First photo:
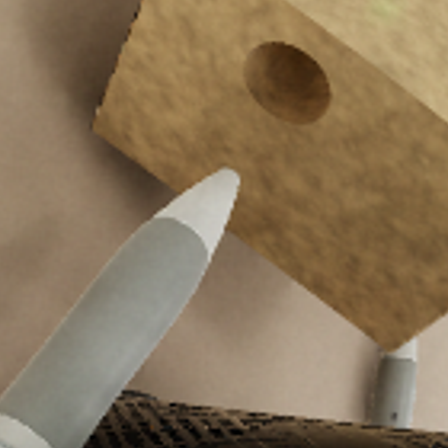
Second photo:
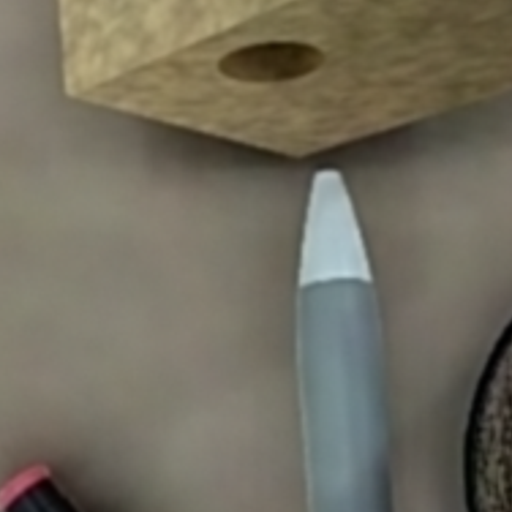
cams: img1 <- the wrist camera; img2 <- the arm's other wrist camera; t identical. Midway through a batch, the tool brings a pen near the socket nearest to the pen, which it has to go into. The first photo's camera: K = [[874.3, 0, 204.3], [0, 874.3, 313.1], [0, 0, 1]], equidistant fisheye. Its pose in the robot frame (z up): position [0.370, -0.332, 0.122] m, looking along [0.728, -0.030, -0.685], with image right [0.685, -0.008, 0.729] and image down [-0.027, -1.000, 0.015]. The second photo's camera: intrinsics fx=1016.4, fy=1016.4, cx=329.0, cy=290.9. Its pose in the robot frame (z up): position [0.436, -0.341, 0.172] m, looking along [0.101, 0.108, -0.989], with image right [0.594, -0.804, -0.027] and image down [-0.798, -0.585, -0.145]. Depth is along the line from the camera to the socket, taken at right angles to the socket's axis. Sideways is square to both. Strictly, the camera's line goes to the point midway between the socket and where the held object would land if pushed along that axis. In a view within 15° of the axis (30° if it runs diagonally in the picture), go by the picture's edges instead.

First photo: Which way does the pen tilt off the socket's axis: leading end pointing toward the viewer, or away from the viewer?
Away

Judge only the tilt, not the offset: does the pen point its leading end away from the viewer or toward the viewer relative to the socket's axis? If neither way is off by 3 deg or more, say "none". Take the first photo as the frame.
Away

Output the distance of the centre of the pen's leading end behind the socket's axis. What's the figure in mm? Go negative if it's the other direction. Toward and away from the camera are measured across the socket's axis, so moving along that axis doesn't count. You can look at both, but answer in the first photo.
7

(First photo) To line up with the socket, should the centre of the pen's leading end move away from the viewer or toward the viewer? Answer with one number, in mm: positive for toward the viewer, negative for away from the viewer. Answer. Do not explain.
7

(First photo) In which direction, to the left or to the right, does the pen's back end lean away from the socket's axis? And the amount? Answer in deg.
0 deg
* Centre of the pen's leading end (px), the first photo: [229, 177]
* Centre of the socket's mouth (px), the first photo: [286, 83]
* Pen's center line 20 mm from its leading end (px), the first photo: [159, 266]
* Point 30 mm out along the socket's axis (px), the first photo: [179, 213]
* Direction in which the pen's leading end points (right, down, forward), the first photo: [0.46, -0.67, 0.59]
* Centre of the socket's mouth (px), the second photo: [271, 63]
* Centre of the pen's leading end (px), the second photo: [327, 174]
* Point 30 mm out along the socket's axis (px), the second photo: [294, 288]
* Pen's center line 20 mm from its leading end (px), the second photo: [337, 320]
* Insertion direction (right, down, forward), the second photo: [-0.10, -0.98, 0.15]
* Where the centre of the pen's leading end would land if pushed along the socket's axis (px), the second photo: [316, 72]
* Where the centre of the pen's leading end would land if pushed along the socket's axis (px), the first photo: [275, 120]
